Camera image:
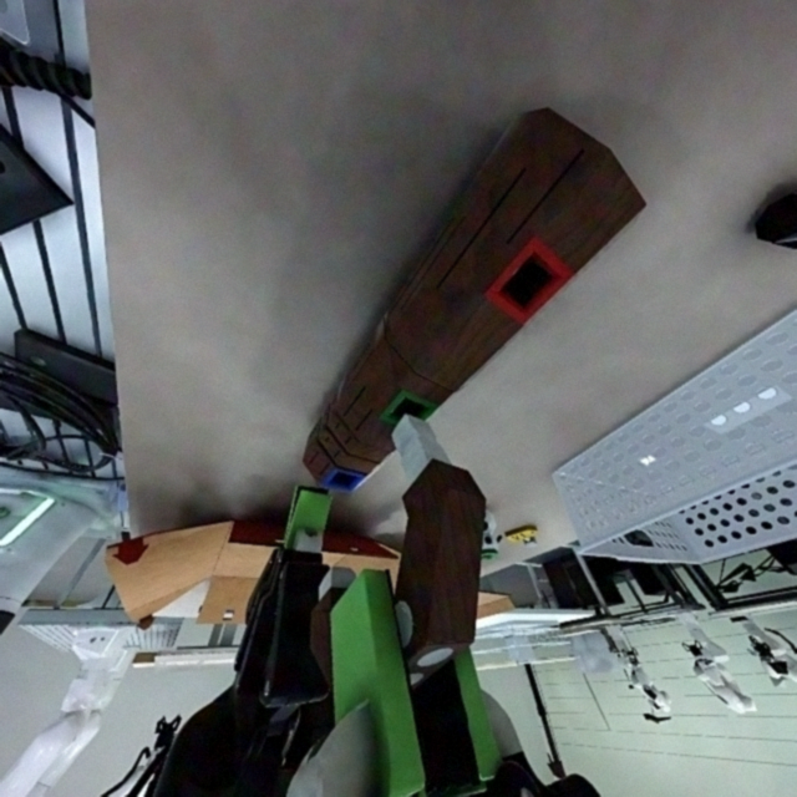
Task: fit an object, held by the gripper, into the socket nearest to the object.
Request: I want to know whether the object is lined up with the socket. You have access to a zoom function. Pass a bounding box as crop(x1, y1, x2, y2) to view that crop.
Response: crop(270, 350, 480, 560)
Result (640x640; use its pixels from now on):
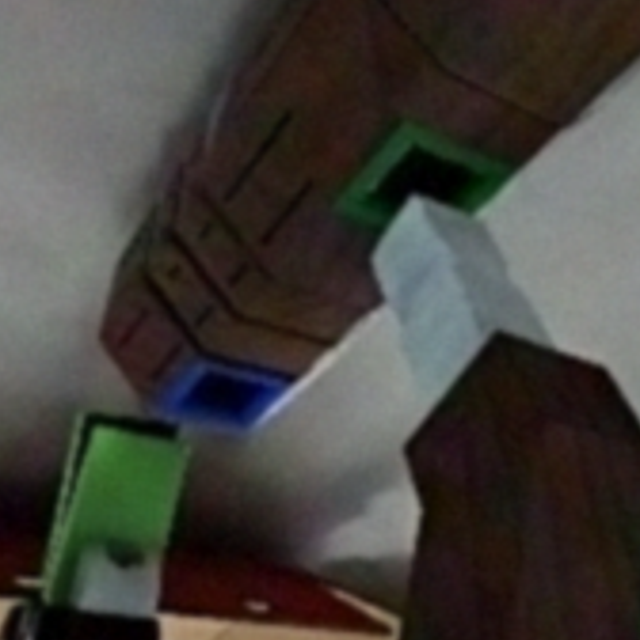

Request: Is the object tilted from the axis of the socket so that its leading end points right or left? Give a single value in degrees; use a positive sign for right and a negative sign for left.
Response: -11

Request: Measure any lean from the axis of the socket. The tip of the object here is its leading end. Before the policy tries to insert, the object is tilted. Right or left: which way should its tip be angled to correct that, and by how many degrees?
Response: Right, 11 degrees

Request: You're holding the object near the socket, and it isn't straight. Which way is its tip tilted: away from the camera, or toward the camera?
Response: away

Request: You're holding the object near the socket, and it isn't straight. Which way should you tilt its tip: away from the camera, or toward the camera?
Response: toward

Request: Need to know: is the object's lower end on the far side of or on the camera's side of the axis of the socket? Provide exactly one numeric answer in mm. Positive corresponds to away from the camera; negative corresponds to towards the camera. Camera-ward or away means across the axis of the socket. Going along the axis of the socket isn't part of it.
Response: -3.8

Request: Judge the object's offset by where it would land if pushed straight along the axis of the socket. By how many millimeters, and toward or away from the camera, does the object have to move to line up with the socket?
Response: 3.8 mm away from the camera.

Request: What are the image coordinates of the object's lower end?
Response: (420, 226)

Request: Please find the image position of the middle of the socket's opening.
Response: (423, 190)

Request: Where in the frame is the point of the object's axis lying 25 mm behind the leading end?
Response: (477, 348)

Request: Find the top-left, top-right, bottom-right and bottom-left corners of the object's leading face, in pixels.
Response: (411, 187), (467, 211), (429, 262), (373, 241)

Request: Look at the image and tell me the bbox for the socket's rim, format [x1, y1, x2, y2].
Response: [361, 145, 487, 230]

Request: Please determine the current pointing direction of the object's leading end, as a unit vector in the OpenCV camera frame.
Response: [-0.24, -0.50, 0.84]

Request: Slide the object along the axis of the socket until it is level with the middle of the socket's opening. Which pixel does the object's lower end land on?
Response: (414, 174)

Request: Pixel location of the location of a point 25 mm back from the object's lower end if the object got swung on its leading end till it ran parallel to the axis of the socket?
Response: (441, 382)
